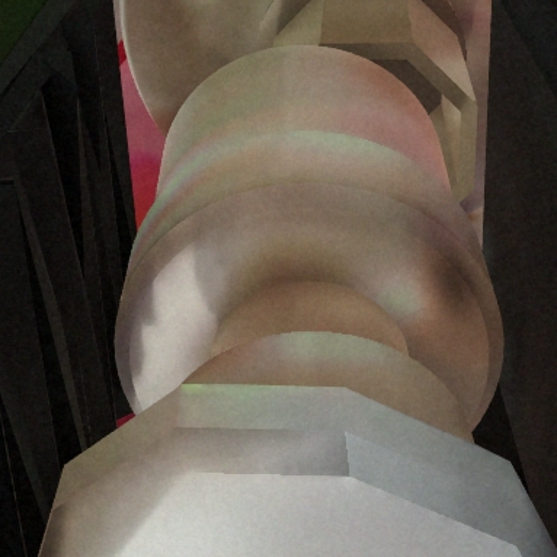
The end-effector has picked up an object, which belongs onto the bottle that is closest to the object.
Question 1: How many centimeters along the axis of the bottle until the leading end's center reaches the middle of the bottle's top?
0.3 cm
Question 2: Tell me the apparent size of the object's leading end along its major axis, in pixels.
281
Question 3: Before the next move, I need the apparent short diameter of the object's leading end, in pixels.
251
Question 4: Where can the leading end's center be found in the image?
(302, 179)
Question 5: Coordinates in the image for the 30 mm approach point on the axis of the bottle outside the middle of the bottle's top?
(368, 331)
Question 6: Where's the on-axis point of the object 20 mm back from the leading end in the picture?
(299, 310)
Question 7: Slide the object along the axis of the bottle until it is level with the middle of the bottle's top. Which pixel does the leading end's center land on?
(304, 164)
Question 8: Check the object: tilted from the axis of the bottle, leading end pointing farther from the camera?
no
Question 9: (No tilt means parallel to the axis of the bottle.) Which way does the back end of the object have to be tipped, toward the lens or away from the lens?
Toward the lens
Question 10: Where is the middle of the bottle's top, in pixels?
(366, 150)
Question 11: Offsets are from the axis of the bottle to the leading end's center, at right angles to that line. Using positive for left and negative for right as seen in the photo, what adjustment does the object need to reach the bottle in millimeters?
-5 mm
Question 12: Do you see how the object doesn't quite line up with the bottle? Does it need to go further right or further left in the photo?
It needs to go further right.
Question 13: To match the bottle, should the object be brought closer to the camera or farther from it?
Closer
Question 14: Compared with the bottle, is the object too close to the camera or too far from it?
Too far
